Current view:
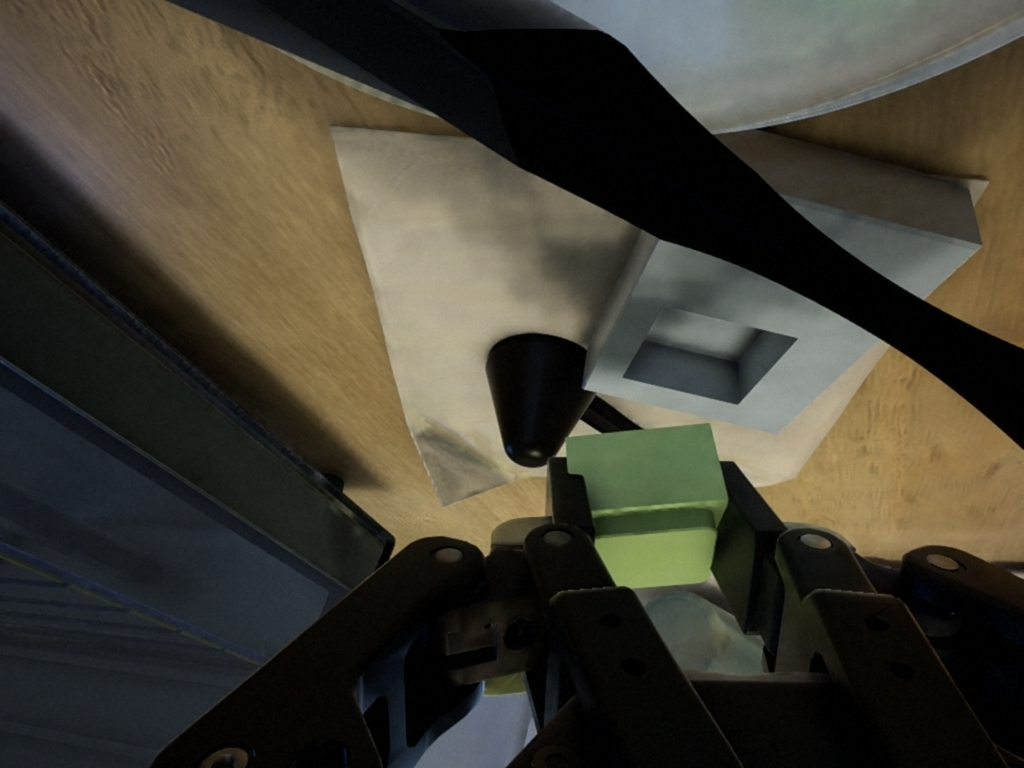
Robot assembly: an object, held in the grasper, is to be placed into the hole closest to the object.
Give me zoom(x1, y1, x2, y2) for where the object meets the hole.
zoom(490, 250, 950, 710)
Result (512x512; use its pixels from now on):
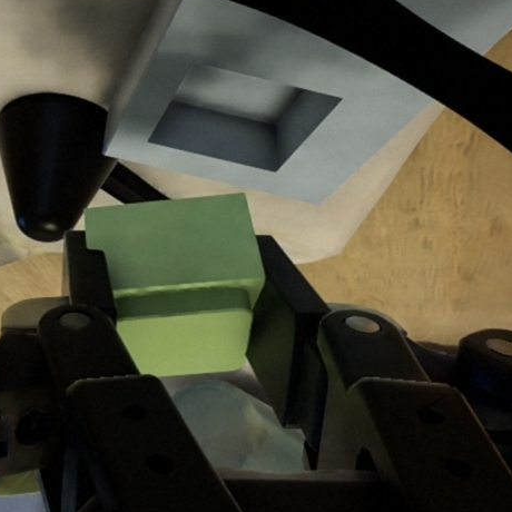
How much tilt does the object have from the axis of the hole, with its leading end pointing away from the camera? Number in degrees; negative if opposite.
6
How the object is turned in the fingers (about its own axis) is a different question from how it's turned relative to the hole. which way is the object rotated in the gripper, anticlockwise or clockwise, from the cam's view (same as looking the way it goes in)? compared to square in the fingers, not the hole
anticlockwise
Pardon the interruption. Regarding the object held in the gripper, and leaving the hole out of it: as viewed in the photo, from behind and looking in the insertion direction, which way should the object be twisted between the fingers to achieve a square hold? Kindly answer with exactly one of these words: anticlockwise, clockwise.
clockwise
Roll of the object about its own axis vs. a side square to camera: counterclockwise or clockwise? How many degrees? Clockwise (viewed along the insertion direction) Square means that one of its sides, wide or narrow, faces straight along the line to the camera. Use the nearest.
clockwise, 4°
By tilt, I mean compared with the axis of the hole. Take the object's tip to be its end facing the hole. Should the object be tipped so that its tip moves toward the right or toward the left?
Its tip should move toward the right.
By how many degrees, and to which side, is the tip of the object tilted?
12° to the left
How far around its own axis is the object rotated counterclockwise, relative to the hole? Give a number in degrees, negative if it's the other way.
18
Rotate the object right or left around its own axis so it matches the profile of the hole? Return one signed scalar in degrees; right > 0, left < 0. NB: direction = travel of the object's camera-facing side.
18
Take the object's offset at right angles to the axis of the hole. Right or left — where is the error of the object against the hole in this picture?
Left
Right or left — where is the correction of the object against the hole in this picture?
Right
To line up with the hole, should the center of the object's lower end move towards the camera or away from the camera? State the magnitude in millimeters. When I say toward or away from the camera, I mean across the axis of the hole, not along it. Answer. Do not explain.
towards, 0.5 mm
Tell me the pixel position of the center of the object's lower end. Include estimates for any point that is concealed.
(164, 243)
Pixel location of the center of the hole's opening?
(238, 121)
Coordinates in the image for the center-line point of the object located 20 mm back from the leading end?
(177, 329)
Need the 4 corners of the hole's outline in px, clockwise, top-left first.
(193, 61), (343, 98), (275, 172), (146, 142)
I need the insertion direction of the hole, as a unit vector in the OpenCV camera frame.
[0.17, -0.84, 0.52]
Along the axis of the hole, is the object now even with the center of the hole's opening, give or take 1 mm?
no
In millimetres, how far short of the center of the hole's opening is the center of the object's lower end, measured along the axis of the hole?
32.2 mm
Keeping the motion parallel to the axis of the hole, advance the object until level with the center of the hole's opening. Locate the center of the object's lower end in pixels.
(174, 120)
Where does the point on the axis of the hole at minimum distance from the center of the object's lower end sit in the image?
(234, 248)
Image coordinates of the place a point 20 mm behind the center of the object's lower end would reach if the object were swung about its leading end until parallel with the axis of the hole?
(156, 333)
